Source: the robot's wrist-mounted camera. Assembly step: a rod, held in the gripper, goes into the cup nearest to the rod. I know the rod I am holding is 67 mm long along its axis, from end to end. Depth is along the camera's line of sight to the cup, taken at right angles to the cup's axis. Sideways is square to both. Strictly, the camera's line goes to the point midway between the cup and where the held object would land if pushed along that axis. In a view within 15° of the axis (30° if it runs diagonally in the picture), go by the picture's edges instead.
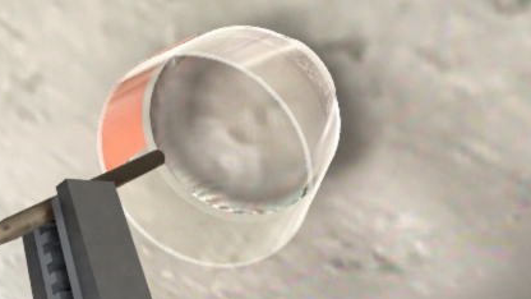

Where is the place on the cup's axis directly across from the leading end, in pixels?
(192, 168)
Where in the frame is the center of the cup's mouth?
(195, 166)
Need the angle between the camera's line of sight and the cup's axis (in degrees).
34.5
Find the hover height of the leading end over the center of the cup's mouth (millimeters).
2
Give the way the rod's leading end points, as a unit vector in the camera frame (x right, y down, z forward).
[0.53, -0.22, 0.82]
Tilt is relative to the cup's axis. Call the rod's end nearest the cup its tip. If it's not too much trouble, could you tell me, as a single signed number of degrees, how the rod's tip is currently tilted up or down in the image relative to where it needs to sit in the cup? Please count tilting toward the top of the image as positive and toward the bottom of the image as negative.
-8.1°
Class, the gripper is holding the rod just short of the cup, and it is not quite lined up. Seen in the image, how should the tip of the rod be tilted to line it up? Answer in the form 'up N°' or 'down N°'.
up 8.1°
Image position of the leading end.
(158, 157)
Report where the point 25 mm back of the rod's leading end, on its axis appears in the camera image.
(97, 186)
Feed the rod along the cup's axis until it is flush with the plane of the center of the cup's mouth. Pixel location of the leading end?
(161, 155)
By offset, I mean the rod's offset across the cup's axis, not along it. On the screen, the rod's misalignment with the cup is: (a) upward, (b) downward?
(a) upward
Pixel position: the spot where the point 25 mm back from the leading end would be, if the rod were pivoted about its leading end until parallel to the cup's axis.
(106, 200)
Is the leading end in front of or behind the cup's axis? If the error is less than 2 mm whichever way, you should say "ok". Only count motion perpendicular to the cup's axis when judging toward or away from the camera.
Behind
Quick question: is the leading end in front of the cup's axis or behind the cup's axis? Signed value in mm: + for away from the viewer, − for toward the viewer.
6
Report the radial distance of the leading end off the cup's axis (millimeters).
10
